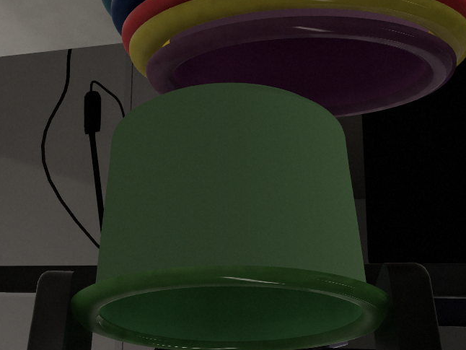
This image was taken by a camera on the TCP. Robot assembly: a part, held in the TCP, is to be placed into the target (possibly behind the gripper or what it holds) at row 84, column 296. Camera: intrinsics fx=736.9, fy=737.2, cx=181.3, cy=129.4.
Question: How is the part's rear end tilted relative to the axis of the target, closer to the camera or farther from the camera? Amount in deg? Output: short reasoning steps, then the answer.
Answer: If it were straight, the part would be seen about 77° from end-on
It's seen about 63° from end-on
Its rear end leans 77 - 63 = 14° closer to the camera, so its leading end points farther from the camera
Answer: closer, 14°
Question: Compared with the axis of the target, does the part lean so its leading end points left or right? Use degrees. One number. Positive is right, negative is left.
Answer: -2
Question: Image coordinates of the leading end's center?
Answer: (227,134)
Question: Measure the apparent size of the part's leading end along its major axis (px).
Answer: 220 px
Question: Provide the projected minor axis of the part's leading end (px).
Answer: 101 px
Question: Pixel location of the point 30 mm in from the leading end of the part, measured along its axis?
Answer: (229,286)
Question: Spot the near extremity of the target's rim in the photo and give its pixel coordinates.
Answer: (303,39)
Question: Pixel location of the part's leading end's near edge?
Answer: (220,77)
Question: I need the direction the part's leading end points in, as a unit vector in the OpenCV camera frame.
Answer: [0.02, -0.89, 0.46]
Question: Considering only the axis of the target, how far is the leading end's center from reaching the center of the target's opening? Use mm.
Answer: 10.0 mm
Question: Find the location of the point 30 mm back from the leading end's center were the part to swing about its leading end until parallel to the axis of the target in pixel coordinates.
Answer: (226,291)
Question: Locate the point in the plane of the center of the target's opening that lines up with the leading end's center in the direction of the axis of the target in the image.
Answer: (227,85)
